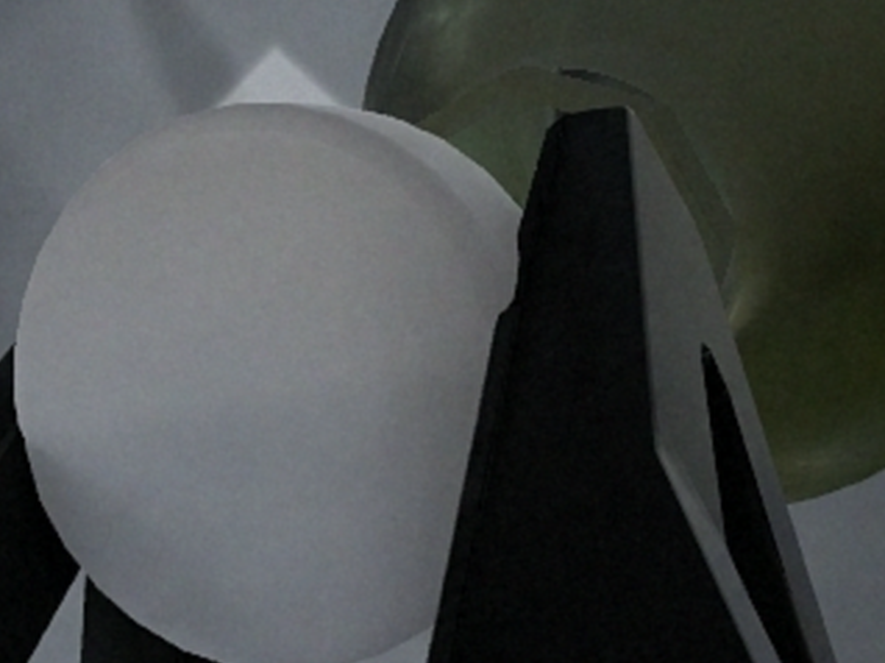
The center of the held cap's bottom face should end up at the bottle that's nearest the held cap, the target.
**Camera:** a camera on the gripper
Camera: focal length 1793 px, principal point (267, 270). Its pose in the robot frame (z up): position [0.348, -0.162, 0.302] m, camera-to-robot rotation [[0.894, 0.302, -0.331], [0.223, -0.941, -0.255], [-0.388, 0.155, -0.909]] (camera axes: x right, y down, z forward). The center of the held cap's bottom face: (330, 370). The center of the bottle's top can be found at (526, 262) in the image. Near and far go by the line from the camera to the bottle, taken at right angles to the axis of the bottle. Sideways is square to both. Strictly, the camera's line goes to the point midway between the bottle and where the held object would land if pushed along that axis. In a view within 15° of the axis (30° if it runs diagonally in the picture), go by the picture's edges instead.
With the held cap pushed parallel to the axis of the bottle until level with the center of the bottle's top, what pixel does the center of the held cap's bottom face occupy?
(433, 310)
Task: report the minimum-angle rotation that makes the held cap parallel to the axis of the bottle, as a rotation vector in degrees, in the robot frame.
[5, 3, 0]
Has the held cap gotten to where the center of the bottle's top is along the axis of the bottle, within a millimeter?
No
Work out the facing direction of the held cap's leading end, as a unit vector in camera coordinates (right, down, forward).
[0.42, -0.05, 0.91]
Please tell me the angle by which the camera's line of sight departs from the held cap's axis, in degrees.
24°
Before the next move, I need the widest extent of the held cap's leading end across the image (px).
523 px
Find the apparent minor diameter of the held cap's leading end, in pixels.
472 px
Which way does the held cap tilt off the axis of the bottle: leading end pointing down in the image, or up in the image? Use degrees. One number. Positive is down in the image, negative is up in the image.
6
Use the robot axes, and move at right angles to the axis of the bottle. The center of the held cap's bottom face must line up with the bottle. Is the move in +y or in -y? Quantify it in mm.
+y, 5.3 mm
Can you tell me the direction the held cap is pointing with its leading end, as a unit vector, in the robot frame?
[0.06, -0.09, -0.99]
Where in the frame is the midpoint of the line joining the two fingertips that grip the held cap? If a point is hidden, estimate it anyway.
(373, 236)
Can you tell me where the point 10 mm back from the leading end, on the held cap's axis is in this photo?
(260, 389)
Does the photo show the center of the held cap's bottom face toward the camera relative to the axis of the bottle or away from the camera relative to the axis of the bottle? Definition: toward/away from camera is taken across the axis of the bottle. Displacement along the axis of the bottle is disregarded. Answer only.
Away
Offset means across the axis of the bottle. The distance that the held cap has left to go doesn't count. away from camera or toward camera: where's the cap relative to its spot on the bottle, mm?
away from camera, 7.6 mm
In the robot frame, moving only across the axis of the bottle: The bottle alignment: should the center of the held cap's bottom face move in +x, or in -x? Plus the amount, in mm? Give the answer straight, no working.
+x, 5.4 mm
